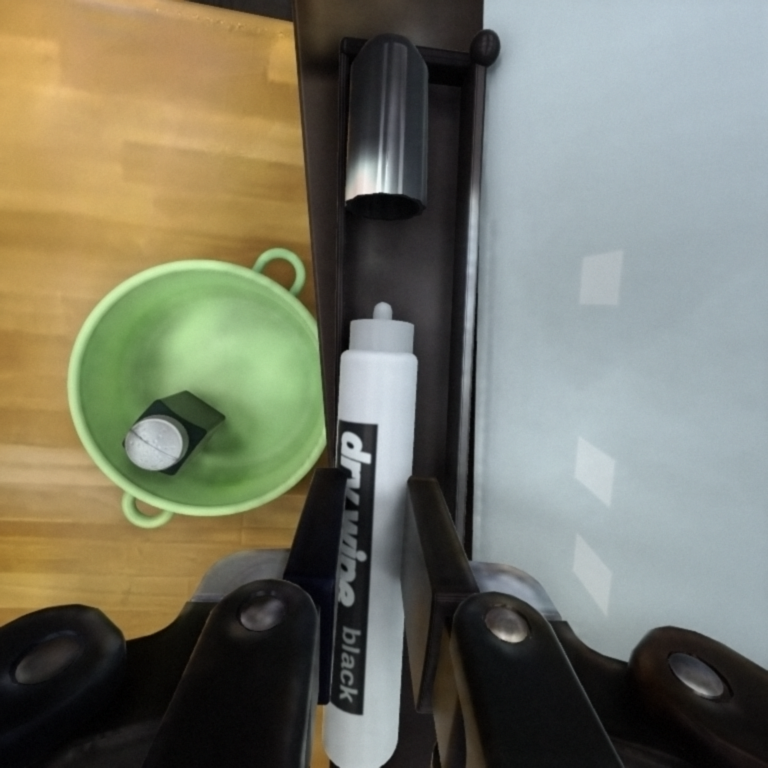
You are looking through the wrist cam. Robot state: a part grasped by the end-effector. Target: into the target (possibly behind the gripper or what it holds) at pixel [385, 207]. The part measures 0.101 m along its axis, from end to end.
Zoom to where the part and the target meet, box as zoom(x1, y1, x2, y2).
zoom(150, 80, 620, 550)
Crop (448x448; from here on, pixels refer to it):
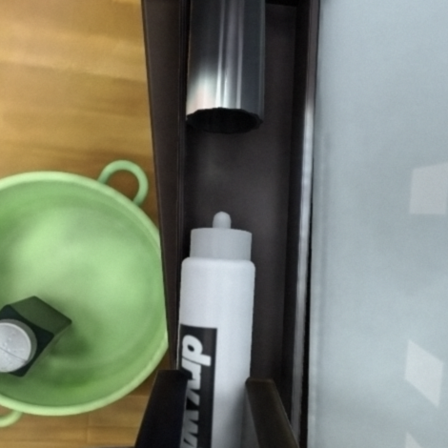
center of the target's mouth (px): (224, 121)
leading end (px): (222, 211)
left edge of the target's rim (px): (190, 120)
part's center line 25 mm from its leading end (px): (217, 316)
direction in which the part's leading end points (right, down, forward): [0.05, -1.00, -0.01]
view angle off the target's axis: 71.7 degrees
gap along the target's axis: 21.2 mm
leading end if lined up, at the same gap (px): (221, 212)
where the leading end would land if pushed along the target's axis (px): (225, 119)

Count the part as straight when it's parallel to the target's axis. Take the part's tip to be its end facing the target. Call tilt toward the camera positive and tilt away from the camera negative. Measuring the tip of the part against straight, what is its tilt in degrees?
-4.9°
